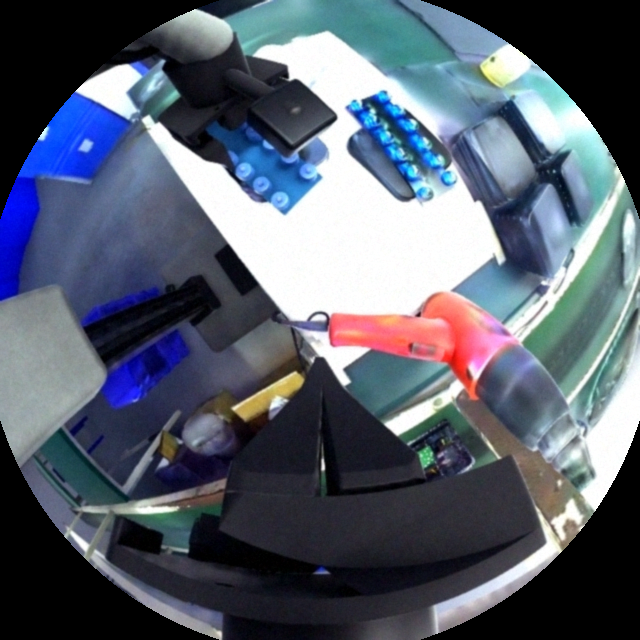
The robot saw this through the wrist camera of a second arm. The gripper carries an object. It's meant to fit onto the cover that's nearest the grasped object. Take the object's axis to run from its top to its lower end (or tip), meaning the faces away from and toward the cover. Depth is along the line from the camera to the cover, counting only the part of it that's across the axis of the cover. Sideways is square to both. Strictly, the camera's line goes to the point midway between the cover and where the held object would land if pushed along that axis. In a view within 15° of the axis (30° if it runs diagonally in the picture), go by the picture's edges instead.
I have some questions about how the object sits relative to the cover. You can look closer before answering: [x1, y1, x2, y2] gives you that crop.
[130, 30, 380, 280]
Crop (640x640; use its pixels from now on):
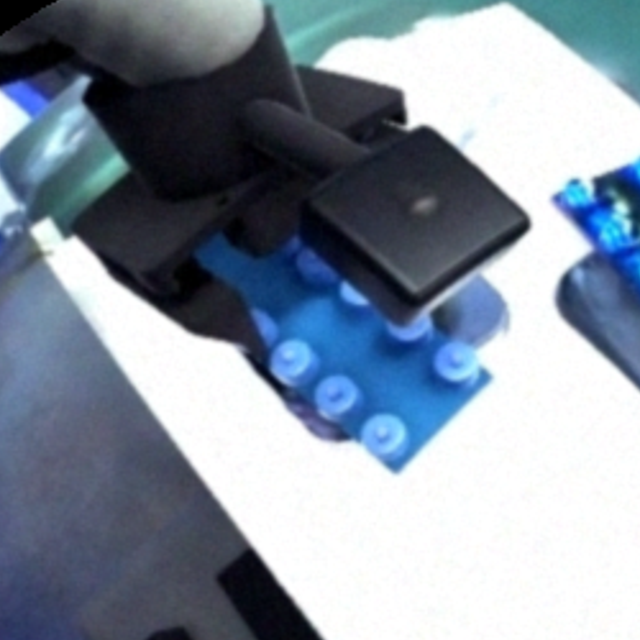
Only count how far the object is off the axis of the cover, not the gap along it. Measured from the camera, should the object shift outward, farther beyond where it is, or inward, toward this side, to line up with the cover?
Outward
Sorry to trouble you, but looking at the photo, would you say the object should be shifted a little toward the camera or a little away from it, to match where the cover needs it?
away
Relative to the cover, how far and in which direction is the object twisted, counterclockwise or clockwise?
It's twisted 8° counterclockwise.
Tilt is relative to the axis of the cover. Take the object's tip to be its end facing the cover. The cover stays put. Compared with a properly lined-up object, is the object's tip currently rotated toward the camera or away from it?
The tip is rotated 2° away from the camera.
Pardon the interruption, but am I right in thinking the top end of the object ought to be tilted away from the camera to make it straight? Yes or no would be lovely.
Yes
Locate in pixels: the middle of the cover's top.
(356, 305)
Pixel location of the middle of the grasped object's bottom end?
(314, 320)
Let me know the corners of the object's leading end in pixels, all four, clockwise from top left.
(247, 200), (494, 380), (397, 477), (162, 288)
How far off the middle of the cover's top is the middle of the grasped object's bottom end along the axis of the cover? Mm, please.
Hard to tell at this size: roughly 2 to 34 mm. A closer look would help.
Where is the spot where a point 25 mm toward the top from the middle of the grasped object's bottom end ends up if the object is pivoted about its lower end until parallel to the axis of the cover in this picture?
(299, 299)
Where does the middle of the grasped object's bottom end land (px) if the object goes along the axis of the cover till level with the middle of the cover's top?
(322, 332)
